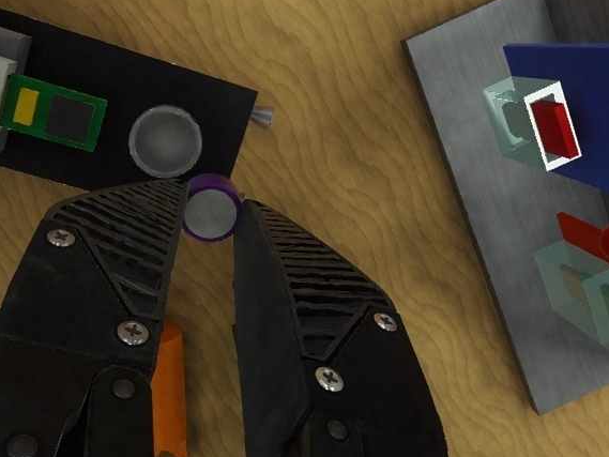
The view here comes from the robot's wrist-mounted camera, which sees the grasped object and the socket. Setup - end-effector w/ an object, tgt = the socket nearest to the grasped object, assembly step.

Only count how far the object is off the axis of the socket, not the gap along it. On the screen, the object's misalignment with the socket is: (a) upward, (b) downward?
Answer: (b) downward
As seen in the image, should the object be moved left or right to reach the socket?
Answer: Left
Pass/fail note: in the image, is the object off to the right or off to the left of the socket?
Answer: Off to the right
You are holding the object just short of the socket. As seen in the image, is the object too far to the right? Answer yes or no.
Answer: Yes
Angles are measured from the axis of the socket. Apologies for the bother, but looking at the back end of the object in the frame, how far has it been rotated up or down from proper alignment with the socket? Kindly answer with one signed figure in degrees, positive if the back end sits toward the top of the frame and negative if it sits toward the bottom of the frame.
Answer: -5.0°
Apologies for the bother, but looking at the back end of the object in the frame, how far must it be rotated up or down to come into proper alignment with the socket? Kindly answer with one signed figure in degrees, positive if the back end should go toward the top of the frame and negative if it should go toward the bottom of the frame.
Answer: +5.0°
